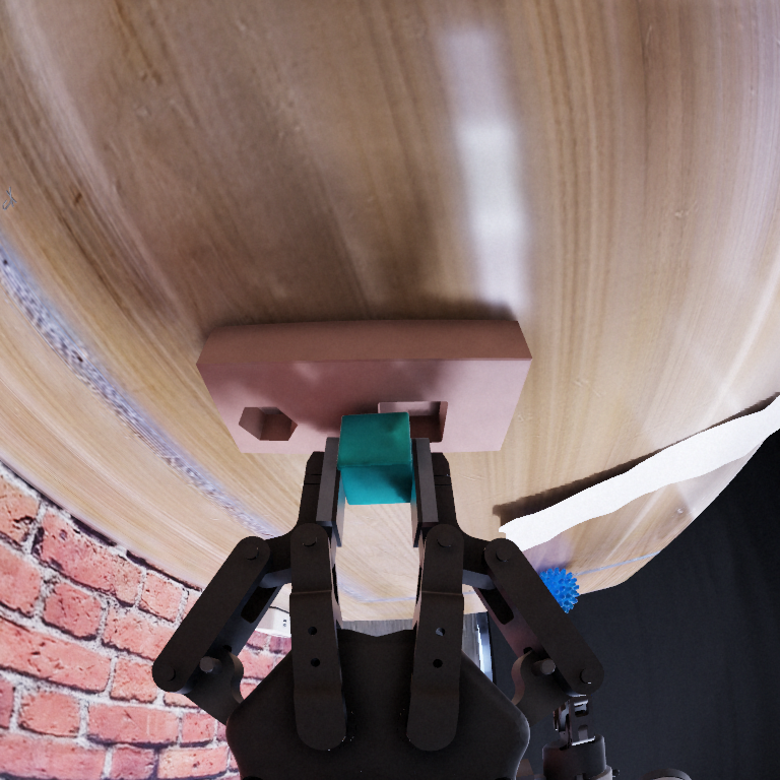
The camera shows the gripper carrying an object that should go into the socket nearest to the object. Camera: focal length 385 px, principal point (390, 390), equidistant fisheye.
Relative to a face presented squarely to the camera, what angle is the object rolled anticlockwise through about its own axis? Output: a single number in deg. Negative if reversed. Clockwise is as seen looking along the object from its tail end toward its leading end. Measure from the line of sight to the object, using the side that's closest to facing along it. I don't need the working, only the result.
6.1
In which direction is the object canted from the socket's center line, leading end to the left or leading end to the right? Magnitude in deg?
0.1° left
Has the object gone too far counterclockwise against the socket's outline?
Yes
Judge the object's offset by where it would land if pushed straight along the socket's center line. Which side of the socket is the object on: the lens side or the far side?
the far side
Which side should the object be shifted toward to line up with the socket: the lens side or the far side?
the lens side
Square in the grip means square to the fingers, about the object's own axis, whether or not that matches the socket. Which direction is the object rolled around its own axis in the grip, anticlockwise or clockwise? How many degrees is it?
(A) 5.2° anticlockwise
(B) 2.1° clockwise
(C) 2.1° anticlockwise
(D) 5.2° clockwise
A
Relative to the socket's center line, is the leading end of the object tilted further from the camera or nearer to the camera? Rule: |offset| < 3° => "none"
Further
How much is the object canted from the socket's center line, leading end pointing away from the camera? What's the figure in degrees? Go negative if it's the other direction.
6.2
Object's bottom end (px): (378, 434)
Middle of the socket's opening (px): (412, 423)
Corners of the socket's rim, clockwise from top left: (377, 402), (448, 401), (441, 442), (380, 443)
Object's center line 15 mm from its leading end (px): (377, 463)
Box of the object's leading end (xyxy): [341, 409, 411, 456]
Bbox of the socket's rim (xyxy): [377, 401, 448, 443]
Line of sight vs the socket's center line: 52.7°
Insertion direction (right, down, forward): [-0.01, -0.74, 0.67]
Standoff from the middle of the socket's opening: 4 mm
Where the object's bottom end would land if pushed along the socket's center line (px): (378, 427)
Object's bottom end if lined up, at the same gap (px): (412, 431)
